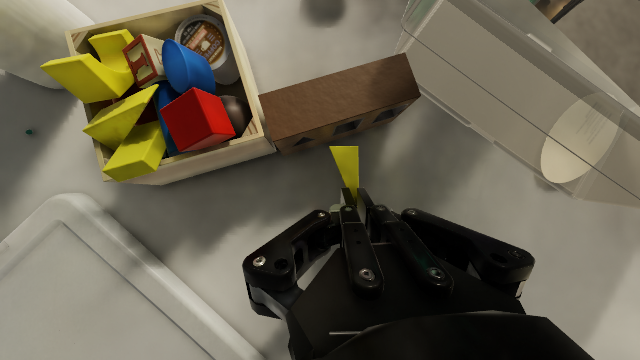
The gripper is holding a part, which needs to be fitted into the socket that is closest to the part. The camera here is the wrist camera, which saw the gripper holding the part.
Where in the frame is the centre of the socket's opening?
x=347, y=127
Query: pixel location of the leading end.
x=343, y=148
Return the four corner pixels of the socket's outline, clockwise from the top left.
x=336, y=126, x=363, y=117, x=356, y=128, x=332, y=136
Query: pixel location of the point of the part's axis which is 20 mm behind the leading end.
x=343, y=169
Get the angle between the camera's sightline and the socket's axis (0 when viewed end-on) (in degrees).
75
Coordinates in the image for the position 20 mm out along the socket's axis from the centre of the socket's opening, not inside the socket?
x=353, y=146
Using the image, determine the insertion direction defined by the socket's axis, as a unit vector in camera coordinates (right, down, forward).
[-0.32, -0.95, 0.05]
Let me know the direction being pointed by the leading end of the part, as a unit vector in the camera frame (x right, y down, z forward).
[0.00, -1.00, 0.00]
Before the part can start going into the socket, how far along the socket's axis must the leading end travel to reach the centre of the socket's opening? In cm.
2.1 cm
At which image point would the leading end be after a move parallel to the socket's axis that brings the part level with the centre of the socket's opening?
x=336, y=128
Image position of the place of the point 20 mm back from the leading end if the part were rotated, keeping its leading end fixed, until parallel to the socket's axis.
x=350, y=168
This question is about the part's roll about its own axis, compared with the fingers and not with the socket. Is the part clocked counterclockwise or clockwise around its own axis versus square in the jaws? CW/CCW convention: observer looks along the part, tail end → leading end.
counterclockwise
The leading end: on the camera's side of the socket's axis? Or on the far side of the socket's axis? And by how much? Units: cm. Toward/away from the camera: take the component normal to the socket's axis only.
Unclear from this view: probably between 2.2 cm to the camera's side and 0.5 cm to the camera's side. A closer look or another angle would help.
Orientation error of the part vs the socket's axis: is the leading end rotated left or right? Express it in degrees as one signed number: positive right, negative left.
19
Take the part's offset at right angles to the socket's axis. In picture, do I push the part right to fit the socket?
Yes
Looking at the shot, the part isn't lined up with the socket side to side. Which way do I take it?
Right
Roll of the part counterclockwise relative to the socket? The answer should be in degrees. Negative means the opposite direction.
12
